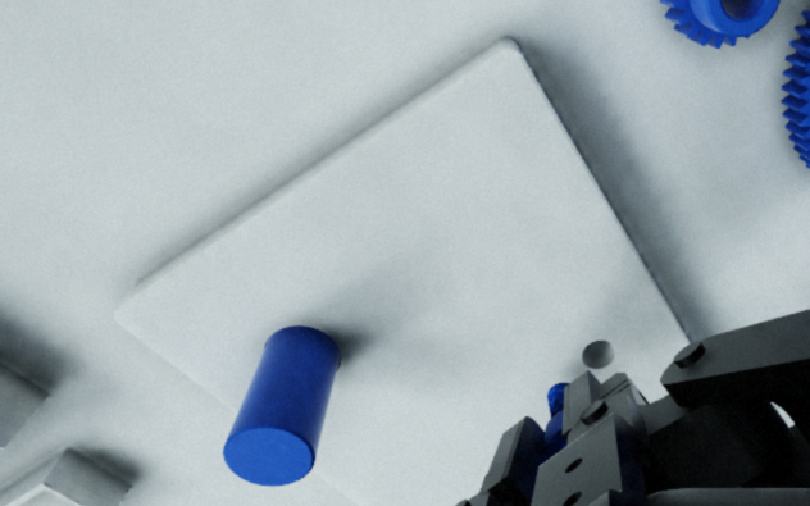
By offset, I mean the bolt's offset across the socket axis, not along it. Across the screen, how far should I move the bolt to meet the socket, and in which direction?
12 mm to the right
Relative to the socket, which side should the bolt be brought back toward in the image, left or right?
Right
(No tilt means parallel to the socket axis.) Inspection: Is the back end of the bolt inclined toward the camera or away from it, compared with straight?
The back end is inclined 13° toward the camera.
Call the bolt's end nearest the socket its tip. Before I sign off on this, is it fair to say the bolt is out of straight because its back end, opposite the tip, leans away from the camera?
No
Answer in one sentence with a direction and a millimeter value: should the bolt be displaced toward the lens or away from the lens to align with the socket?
It should be displaced 5 mm toward the lens.
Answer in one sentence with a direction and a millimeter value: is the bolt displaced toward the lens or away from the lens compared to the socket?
It is displaced 5 mm away from the lens.
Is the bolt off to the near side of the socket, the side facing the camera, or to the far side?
far
